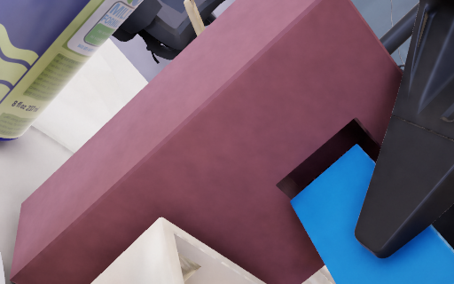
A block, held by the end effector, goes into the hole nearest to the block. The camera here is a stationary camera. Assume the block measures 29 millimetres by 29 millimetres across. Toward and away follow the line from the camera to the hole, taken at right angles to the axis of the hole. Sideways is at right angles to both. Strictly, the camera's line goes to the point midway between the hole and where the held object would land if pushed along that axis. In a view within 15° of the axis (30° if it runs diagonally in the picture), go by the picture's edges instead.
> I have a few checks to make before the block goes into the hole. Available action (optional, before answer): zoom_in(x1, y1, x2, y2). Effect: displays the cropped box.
zoom_in(220, 54, 450, 284)
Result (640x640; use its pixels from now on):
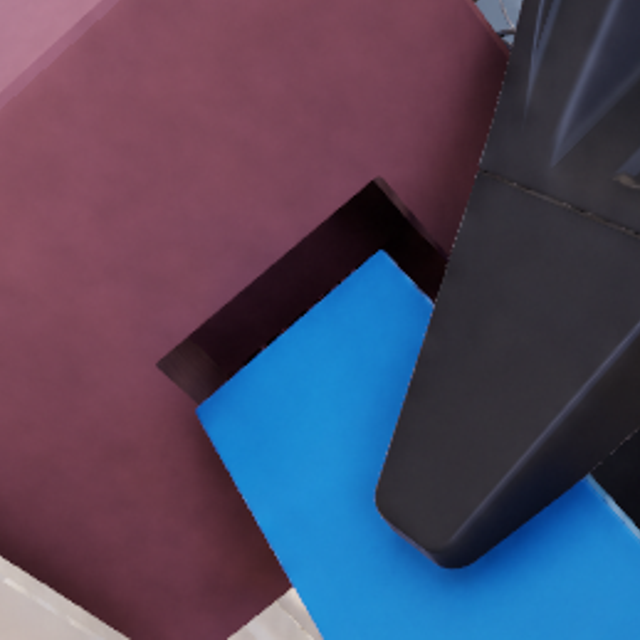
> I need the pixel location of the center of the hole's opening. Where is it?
(341, 349)
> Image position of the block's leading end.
(351, 392)
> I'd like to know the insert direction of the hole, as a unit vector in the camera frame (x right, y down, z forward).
[-0.23, -0.50, 0.84]
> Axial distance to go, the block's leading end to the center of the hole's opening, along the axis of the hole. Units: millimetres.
2.7 mm
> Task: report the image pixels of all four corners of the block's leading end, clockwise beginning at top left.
(192, 409), (380, 246), (502, 375), (325, 521)
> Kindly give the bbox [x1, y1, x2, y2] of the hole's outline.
[154, 174, 516, 503]
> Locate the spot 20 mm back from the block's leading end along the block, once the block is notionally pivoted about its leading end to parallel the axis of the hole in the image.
(428, 497)
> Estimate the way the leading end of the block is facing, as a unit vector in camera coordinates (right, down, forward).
[-0.23, -0.50, 0.84]
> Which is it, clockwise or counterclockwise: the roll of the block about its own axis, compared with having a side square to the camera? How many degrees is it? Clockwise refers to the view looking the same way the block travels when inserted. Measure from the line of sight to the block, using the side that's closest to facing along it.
7.8 deg counterclockwise
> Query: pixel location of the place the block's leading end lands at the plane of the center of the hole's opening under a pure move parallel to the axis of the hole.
(342, 379)
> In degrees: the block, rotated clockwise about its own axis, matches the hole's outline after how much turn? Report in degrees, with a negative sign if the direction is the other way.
1.4
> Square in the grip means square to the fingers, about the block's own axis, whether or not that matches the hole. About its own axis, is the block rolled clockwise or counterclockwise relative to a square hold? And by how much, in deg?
6.2 deg counterclockwise
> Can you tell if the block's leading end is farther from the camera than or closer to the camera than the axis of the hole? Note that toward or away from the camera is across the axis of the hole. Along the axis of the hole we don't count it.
farther
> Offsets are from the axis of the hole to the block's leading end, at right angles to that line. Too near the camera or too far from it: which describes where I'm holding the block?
Too far from it.
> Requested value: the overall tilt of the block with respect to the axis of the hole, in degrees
0.1
